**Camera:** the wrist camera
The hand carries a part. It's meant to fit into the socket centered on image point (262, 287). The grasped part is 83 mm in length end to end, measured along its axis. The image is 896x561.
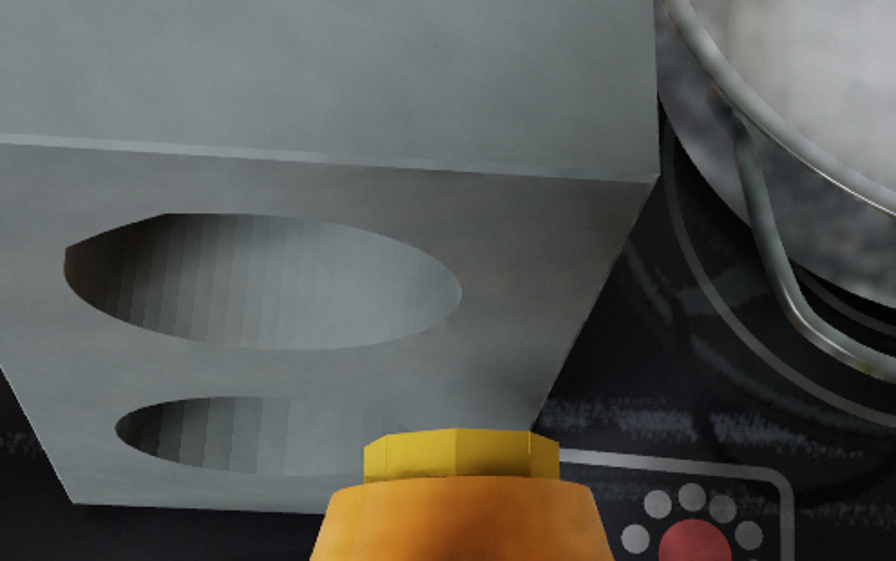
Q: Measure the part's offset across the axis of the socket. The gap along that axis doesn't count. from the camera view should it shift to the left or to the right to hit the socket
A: to the left
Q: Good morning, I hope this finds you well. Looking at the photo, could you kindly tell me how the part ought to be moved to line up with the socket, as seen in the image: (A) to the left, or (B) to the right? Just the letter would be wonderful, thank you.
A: A
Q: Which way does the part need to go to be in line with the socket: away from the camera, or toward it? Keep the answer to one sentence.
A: It needs to go toward the camera.
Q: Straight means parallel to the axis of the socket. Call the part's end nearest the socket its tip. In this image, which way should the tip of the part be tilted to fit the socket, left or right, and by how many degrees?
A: Right, 1.6 degrees
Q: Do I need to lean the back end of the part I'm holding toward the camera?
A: Yes.
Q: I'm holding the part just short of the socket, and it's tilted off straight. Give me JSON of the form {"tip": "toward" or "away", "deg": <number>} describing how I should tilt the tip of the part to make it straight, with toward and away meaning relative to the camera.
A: {"tip": "away", "deg": 4.8}
